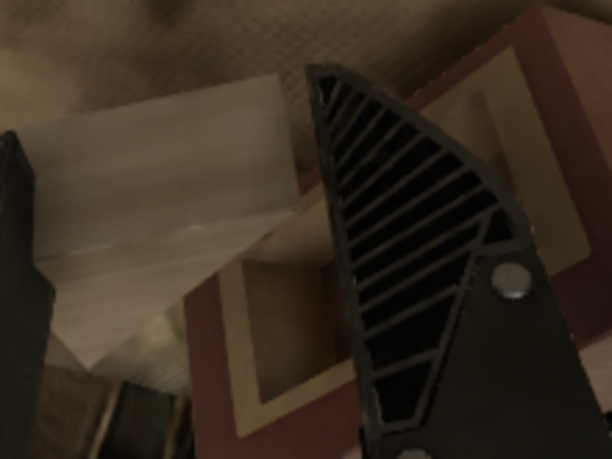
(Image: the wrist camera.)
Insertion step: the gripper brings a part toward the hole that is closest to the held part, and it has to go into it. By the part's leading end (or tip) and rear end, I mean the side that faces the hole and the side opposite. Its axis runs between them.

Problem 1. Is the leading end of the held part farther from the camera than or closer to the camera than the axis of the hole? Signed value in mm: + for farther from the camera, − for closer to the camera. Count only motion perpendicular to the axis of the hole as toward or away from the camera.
+21

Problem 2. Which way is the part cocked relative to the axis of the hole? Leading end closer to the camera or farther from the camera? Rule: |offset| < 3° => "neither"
neither

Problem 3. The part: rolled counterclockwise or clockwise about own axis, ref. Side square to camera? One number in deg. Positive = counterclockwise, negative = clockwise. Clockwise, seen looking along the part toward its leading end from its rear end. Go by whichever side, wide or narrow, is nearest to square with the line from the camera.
+28

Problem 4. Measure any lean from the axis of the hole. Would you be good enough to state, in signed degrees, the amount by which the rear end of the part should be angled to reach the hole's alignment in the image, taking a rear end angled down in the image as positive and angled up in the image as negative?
+2°

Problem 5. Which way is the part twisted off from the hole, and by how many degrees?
Counterclockwise, 2°

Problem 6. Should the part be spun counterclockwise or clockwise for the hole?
Clockwise
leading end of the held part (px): (177, 229)
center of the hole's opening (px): (364, 256)
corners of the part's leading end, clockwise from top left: (86, 245), (277, 72), (302, 207), (87, 370)
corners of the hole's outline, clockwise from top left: (240, 258), (481, 88), (540, 254), (260, 406)
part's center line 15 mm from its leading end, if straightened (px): (105, 219)
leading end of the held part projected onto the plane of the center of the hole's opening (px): (294, 245)
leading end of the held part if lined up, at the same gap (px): (240, 240)
